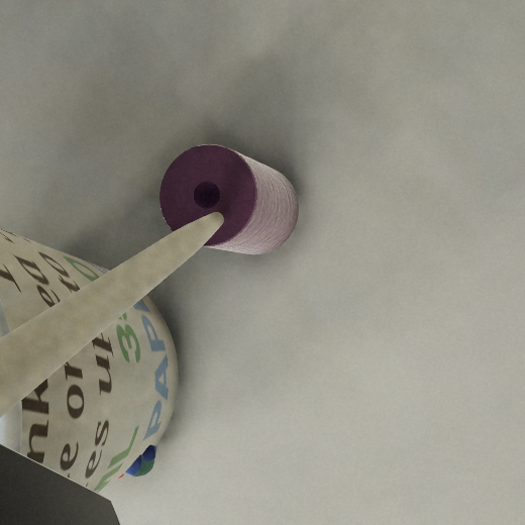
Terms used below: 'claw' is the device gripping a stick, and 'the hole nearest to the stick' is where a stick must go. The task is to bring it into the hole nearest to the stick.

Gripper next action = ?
Tilt the stick's tail end 6° toward the top of the picture and 13° to the far side, pivoting on its leading end. Move the stick 4.5 mm toward the top of the picture and 4.8 mm to the far side. Then guide it straight in.
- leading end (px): (216, 219)
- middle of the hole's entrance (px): (206, 194)
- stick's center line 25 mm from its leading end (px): (200, 230)
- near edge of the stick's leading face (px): (224, 221)
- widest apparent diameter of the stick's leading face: 16 px
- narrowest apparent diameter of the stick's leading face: 15 px
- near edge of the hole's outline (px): (219, 198)
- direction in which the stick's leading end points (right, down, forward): [0.17, -0.06, 0.98]
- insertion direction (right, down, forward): [0.36, 0.11, 0.93]
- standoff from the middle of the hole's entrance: 3.2 mm
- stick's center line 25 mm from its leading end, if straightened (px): (175, 209)
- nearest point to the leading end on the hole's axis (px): (202, 193)
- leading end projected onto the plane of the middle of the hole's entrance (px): (221, 220)
